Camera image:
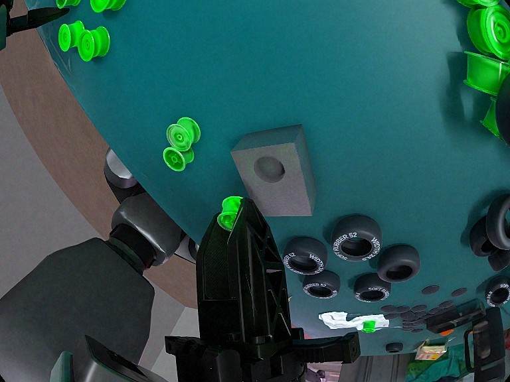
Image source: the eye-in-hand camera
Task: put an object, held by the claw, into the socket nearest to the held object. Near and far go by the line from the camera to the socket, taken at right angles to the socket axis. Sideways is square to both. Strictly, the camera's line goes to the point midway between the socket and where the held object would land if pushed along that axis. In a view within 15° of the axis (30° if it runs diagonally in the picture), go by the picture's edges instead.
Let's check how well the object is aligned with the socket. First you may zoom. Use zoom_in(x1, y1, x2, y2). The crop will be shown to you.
zoom_in(190, 130, 300, 240)
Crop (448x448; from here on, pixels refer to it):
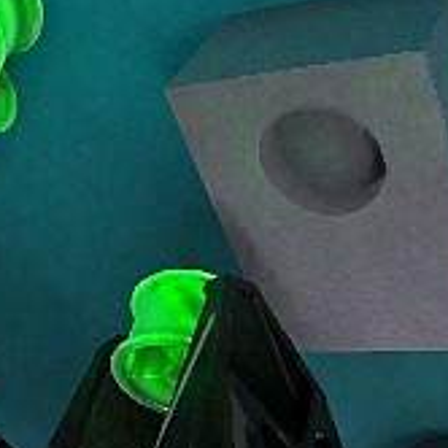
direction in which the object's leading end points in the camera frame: [0.15, -0.71, 0.68]
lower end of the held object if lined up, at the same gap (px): [258, 283]

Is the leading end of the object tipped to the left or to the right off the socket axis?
left

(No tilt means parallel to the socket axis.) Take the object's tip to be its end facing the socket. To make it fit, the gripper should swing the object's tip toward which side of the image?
Right
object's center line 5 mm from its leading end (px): [190, 340]
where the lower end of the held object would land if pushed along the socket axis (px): [265, 195]
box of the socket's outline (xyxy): [259, 104, 384, 215]
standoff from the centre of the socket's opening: 30.9 mm

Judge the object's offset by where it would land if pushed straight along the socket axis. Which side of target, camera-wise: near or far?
Far.

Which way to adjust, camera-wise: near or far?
Near.
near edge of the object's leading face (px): [218, 274]
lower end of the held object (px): [197, 314]
